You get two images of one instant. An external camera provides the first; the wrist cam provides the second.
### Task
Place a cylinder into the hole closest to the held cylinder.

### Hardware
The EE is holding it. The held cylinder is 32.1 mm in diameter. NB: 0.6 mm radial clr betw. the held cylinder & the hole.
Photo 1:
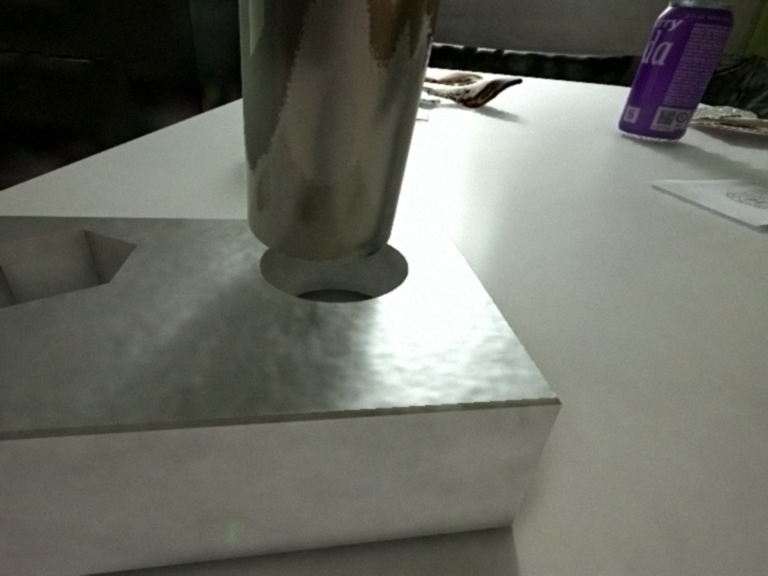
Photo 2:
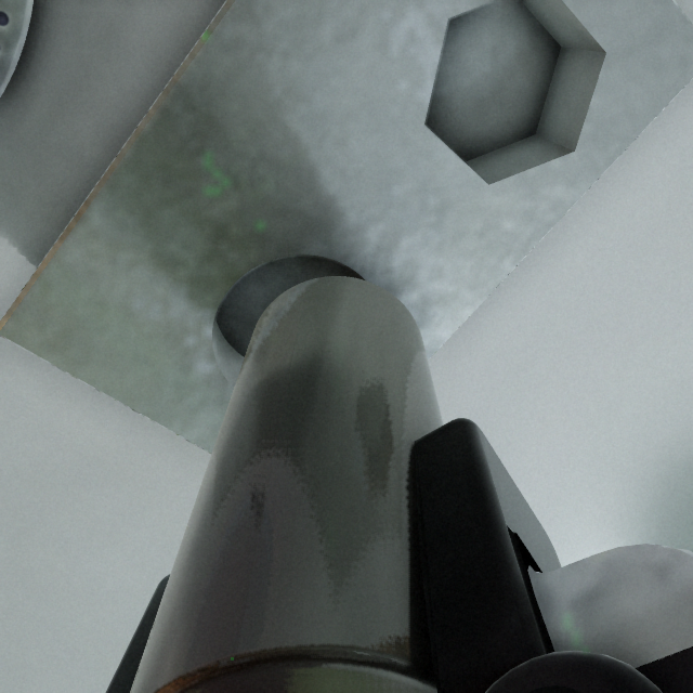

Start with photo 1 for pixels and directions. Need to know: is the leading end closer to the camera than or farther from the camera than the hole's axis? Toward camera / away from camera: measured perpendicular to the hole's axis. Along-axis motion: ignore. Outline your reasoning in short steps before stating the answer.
Photo 1: leading end at (321, 222), hole at (335, 262)
Photo 2: leading end at (337, 357), hole at (300, 337)
Let g be the gap along the axis, d the offset away from photo 1's camera, and s the offset to the right in photo 1
s ≈ -3.4 mm
In photo 1 it looks 9.0 mm out along the axis: 0.88 g + 0.47 d + 0.01 s = 9.0
In photo 2 it looks 5.7 mm across the axis (right is positive): 0.59 d - 0.81 s = 5.7
Solving: g = 7.6 mm, d = 5.0 mm
Answer: Farther
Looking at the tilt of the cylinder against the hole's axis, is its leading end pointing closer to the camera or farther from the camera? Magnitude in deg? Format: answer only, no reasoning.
9° farther
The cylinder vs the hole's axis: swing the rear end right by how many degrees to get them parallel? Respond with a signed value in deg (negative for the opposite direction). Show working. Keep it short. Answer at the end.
Leading end at (321, 222)
30 mm back along its center line: (334, 82)
If it were straight, that would be at (321, 75)
The difference has a component of 12.7 px right
At about 5.41 px/mm, that's 12.7 / 5.41 = 2.3 mm
Its rear end leans asin(2.3 / 30) = 4° that way, so its leading end points left
Answer: -4
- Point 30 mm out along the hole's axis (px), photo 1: (339, 123)
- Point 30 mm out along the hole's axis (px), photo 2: (320, 422)
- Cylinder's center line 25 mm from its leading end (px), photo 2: (333, 427)
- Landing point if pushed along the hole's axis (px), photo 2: (331, 340)
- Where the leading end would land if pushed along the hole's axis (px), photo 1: (321, 251)
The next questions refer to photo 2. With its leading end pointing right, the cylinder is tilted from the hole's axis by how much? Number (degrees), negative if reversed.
9
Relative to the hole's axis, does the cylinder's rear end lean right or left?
Left
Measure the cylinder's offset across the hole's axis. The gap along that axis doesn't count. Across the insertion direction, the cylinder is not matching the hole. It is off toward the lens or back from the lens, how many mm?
Back from the lens, 2.4 mm.
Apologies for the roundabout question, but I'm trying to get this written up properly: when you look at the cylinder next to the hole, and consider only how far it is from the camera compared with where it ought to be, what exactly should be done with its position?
Move it closer to the camera
